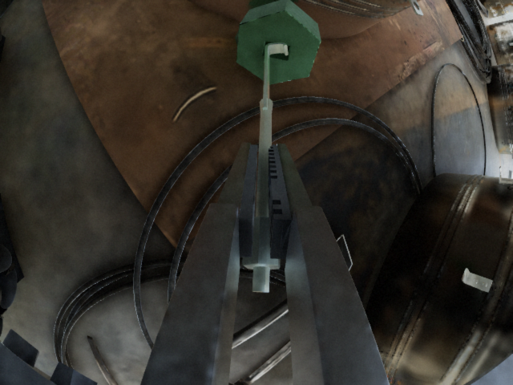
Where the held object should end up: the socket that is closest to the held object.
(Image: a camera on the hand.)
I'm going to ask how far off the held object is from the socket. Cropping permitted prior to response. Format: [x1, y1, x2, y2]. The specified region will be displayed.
[240, 0, 340, 100]
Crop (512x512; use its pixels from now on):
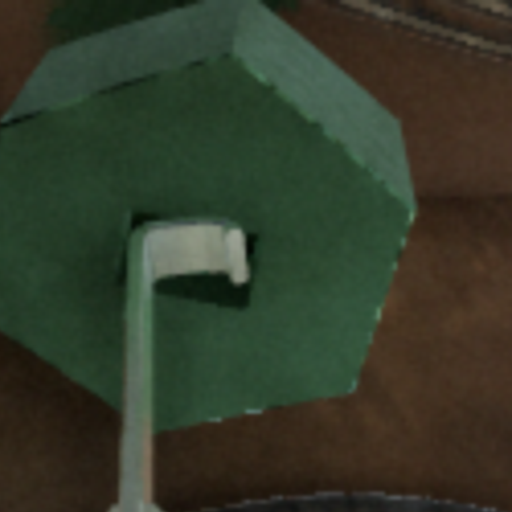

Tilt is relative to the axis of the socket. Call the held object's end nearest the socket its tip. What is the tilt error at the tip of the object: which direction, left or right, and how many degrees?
Left, 6°

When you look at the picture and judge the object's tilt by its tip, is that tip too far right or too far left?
The tip is too far left.
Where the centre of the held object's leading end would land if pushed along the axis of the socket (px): (188, 238)

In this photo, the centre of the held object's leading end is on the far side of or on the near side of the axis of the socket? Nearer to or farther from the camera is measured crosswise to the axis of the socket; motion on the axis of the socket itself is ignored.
Near side

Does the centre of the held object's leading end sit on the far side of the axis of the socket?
No
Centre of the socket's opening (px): (187, 260)
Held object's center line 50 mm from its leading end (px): (197, 443)
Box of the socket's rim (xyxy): [112, 209, 265, 311]
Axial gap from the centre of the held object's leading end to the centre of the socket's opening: 0.1 cm
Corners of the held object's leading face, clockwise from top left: (138, 221), (228, 212), (234, 264), (147, 272)

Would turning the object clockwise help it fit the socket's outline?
Yes.

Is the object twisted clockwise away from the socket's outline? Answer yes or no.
No
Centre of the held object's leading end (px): (187, 242)
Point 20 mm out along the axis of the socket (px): (174, 326)
